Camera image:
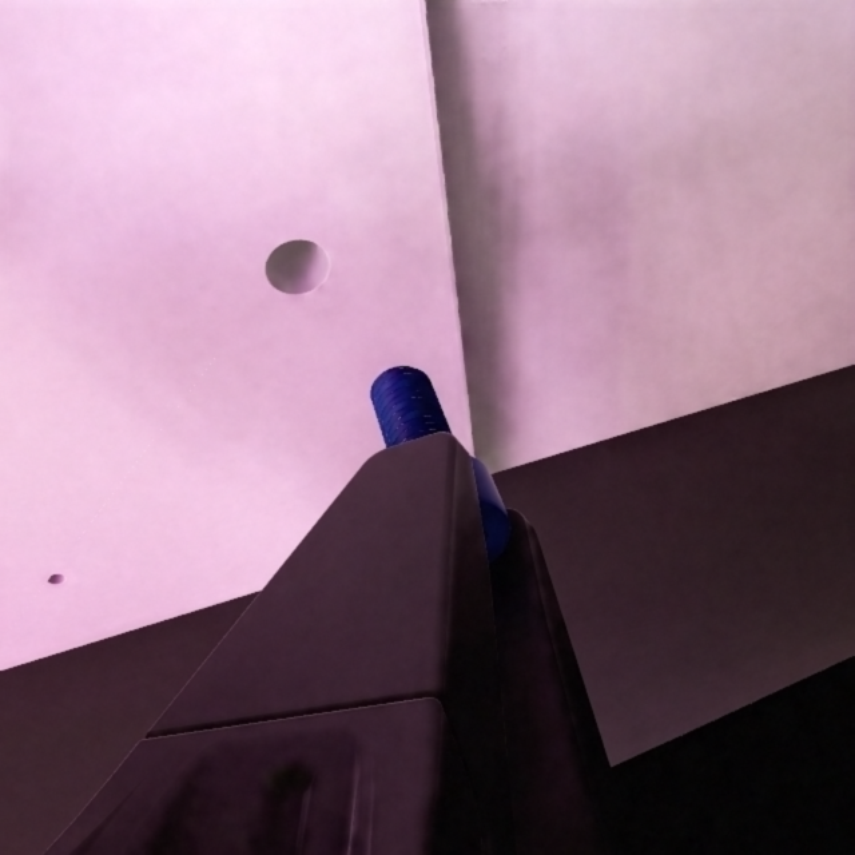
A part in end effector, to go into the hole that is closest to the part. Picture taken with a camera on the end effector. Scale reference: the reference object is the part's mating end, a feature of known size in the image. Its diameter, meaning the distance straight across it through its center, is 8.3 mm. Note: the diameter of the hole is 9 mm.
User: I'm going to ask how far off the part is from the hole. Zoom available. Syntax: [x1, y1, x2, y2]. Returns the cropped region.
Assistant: [200, 190, 490, 480]
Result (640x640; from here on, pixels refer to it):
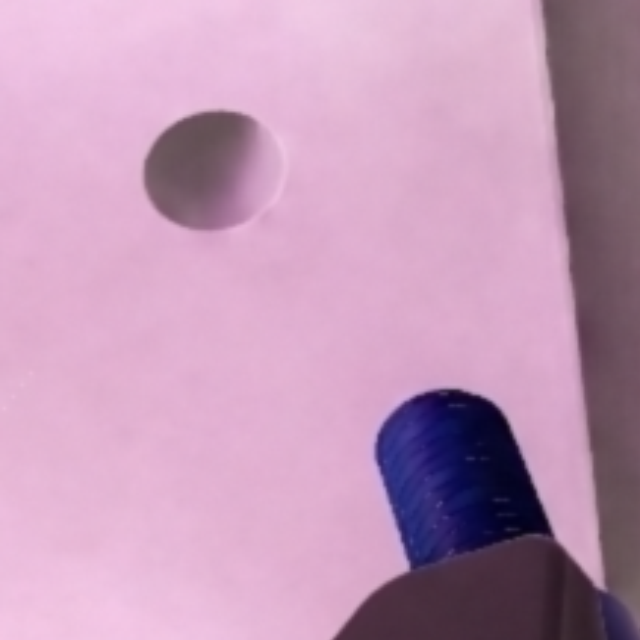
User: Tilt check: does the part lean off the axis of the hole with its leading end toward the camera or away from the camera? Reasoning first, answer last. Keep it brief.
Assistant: Leading end at (442, 440)
10 mm back along its center line: (479, 542)
If it were straight, that would be at (487, 557)
The difference has a component of 14.9 px toward the camera
At about 11.68 px/mm, that's 14.9 / 11.68 = 1.3 mm
Its tail end leans asin(1.3 / 10) = 7° that way, so its leading end points away from the camera
Answer: away
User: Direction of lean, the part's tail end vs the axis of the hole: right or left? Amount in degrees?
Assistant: left, 1°
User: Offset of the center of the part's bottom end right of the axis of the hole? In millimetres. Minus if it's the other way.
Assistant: +7.9
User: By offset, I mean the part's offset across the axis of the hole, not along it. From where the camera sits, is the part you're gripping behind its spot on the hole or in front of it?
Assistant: Behind
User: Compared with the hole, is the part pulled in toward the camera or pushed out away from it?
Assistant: Pushed out
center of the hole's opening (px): (215, 173)
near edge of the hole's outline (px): (193, 116)
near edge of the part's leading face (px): (425, 387)
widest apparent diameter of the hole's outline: 139 px
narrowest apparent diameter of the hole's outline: 115 px
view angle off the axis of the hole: 35°
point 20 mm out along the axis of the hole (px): (274, 367)
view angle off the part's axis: 38°
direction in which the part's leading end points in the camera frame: [-0.23, -0.61, 0.76]
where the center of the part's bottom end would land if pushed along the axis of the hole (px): (361, 231)
